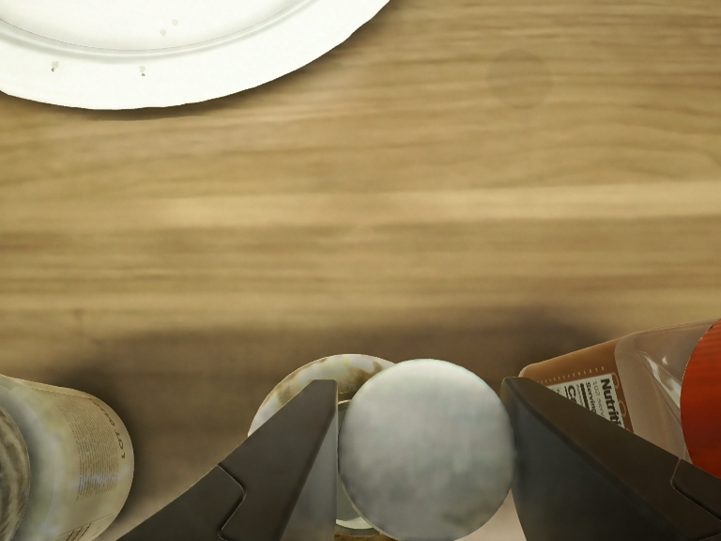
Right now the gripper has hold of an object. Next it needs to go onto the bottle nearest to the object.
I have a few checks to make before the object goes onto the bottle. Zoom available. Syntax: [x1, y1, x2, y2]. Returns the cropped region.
[220, 171, 590, 541]
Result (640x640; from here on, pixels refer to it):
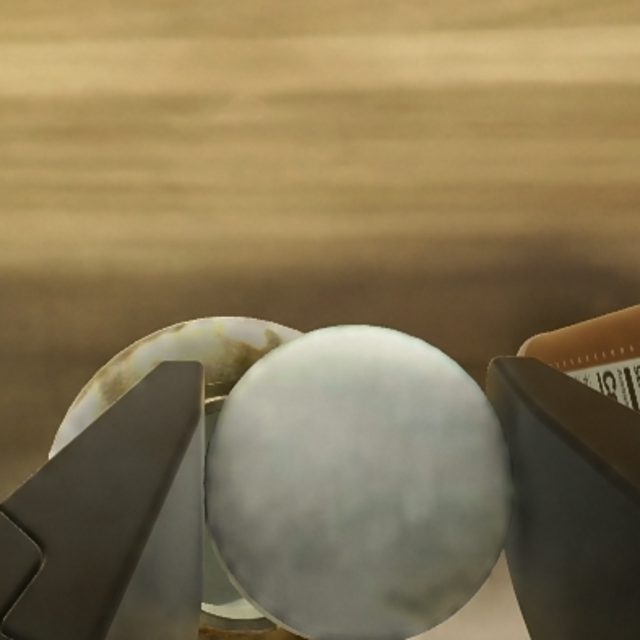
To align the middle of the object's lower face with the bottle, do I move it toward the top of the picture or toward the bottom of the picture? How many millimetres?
2 mm down
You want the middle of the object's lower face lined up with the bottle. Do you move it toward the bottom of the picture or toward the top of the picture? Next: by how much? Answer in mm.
2 mm down
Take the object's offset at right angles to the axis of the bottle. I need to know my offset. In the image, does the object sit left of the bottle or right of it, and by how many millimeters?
Right of it, 9 mm
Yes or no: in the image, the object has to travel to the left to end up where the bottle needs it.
Yes
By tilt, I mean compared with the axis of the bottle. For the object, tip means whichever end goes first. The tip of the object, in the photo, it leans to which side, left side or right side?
right
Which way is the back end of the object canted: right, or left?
It's canted left.
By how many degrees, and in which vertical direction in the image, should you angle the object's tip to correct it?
5° up
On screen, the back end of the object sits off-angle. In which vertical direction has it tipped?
Up
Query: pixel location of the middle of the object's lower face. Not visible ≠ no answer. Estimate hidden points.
(348, 487)
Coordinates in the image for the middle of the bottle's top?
(244, 511)
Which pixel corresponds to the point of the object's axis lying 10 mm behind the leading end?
(358, 479)
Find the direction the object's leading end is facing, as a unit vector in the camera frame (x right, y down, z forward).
[0.00, 0.32, 0.95]
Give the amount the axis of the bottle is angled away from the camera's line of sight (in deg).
5
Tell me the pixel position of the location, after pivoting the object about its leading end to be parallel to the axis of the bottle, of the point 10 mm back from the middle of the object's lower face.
(367, 490)
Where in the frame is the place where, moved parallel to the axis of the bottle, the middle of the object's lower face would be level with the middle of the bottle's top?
(341, 486)
